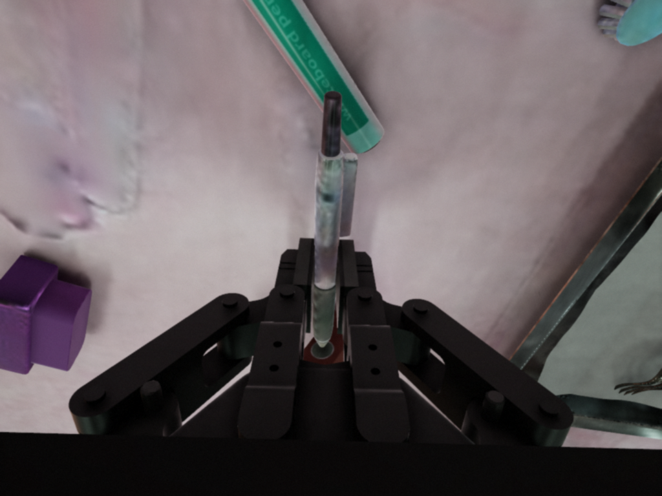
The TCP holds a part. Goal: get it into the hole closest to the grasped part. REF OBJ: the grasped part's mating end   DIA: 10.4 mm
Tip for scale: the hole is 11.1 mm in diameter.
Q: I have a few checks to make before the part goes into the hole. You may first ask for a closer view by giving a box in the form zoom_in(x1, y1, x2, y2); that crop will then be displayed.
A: zoom_in(280, 290, 380, 390)
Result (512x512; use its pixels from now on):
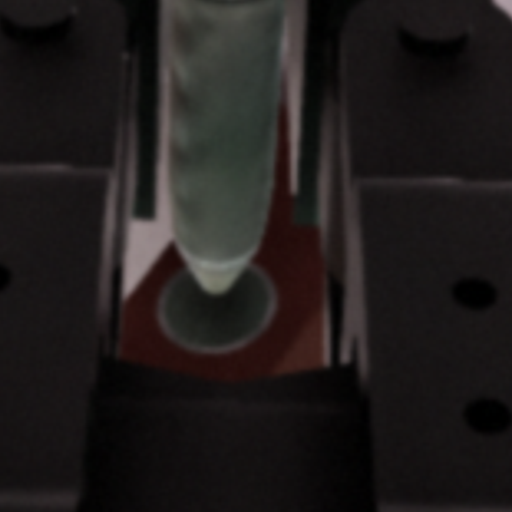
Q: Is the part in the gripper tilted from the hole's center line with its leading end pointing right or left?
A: left
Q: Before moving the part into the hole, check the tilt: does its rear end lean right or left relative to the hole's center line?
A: right
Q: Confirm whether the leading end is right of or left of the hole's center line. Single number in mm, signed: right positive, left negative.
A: 0.4
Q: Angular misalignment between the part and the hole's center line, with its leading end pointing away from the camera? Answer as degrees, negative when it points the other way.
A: 9
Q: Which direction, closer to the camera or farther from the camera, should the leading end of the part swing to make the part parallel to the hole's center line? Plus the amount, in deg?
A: closer, 9 degrees
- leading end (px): (215, 282)
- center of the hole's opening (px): (216, 304)
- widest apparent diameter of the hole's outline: 105 px
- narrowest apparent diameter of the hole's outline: 83 px
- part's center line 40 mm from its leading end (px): (225, 46)
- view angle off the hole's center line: 39 degrees
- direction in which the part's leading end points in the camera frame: [-0.04, 0.69, 0.72]
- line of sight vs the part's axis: 32 degrees
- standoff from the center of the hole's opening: 4.3 mm
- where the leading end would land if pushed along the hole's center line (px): (221, 308)
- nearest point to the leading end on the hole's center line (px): (211, 277)
